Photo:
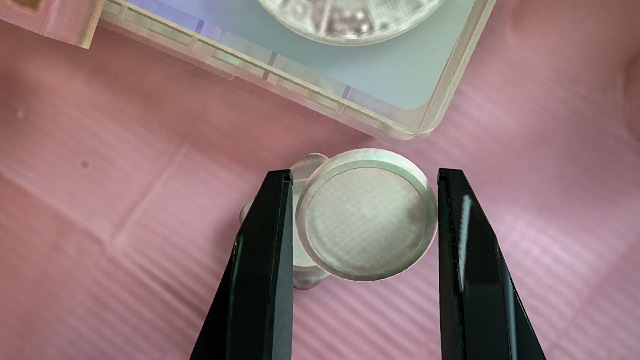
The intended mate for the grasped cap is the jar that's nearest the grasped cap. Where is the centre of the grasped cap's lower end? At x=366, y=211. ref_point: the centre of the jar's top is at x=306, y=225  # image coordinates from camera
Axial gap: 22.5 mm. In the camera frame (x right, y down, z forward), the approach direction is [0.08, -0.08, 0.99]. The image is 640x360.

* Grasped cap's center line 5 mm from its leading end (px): x=366, y=220
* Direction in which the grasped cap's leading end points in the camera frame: [0.07, -0.32, 0.94]
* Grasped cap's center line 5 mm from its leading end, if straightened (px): x=366, y=214
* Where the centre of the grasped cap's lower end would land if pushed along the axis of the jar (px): x=366, y=200
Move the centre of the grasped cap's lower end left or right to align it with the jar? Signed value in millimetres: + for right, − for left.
-16.0
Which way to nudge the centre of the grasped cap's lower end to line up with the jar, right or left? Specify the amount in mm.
16.0 mm left
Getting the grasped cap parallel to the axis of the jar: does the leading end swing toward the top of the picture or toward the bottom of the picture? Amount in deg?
14 degrees down
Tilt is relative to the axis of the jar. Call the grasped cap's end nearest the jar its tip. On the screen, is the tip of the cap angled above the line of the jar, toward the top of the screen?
Yes
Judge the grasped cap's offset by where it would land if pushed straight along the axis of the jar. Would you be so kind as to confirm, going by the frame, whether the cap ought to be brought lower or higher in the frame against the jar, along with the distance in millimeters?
Lower, 7.0 mm
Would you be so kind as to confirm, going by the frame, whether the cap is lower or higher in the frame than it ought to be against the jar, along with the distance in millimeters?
Higher, 7.0 mm
